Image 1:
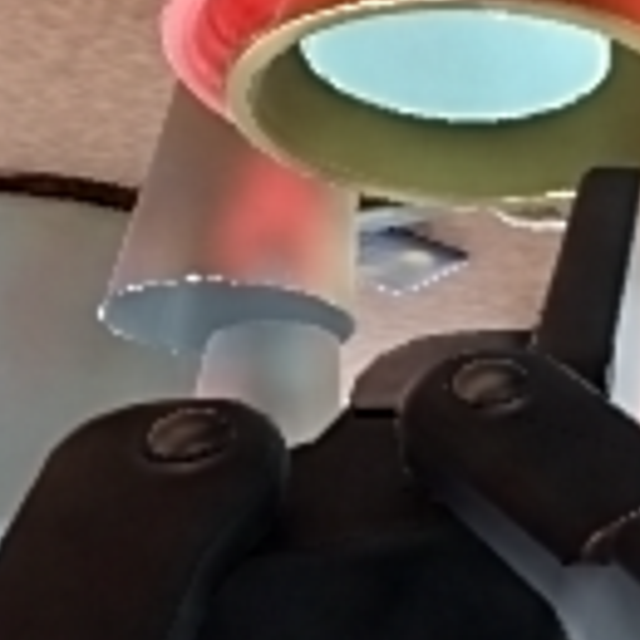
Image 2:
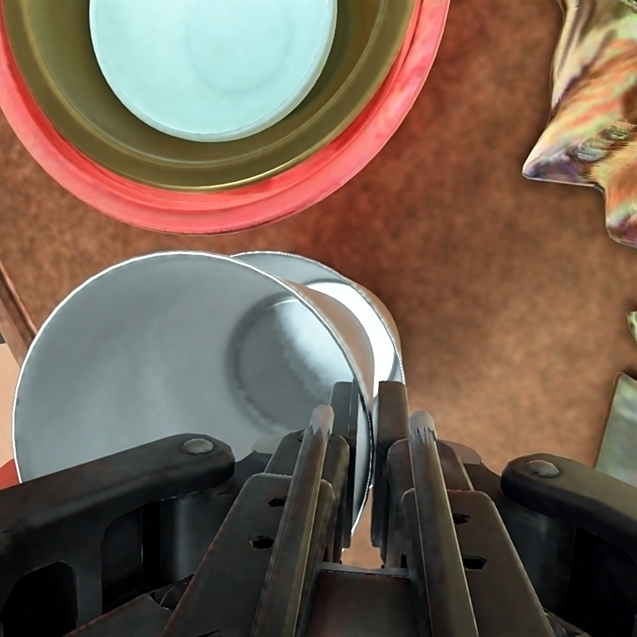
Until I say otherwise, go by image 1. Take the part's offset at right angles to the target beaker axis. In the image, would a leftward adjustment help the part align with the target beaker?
Yes
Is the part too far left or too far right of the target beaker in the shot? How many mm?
Right, 20 mm
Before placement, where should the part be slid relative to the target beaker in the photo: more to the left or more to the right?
It should be slid more to the left.
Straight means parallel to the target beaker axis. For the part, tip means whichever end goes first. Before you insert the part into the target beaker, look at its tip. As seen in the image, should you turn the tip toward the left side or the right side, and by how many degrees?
The right side, 2 degrees
